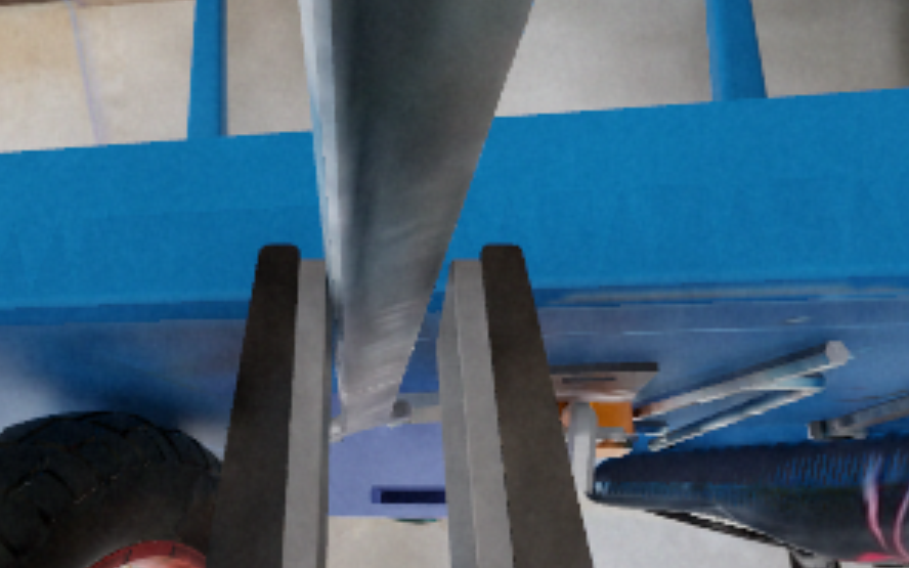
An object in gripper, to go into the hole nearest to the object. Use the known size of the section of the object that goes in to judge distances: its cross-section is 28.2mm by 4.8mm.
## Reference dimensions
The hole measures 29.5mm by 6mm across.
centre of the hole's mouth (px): (412, 495)
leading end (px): (363, 427)
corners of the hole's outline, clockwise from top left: (370, 486), (454, 486), (455, 503), (370, 503)
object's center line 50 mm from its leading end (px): (366, 403)
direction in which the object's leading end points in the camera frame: [0.04, 0.22, 0.98]
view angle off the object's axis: 6 degrees
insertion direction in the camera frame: [0.17, 0.23, 0.96]
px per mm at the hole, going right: 2.9
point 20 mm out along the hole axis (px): (408, 492)

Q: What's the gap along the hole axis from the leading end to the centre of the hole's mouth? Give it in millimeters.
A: Hard to tell when looking along the axis: probably 22 to 50 mm. A look from the side would help.
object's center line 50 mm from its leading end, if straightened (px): (339, 400)
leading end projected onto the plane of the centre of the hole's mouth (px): (378, 443)

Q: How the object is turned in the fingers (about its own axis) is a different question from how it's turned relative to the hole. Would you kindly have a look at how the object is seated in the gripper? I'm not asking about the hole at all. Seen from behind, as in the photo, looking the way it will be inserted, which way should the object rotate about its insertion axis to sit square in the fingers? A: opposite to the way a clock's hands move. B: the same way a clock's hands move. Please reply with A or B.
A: B

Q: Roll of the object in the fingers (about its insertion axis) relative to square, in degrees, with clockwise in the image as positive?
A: -16°

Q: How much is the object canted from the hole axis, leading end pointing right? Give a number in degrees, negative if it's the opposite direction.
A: -8

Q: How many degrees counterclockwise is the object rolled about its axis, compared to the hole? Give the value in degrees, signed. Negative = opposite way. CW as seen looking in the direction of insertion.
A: 16

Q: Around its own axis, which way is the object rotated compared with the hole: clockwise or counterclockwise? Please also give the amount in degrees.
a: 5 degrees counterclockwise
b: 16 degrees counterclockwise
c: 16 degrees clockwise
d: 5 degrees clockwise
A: b

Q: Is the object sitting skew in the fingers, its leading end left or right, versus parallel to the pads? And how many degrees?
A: 0 degrees

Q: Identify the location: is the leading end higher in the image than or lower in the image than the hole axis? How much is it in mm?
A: higher, 18.2 mm

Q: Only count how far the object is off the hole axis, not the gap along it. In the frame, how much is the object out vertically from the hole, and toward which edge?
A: 18.2 mm, toward the top edge

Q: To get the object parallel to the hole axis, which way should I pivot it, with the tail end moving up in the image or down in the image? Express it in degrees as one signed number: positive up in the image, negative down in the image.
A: 1
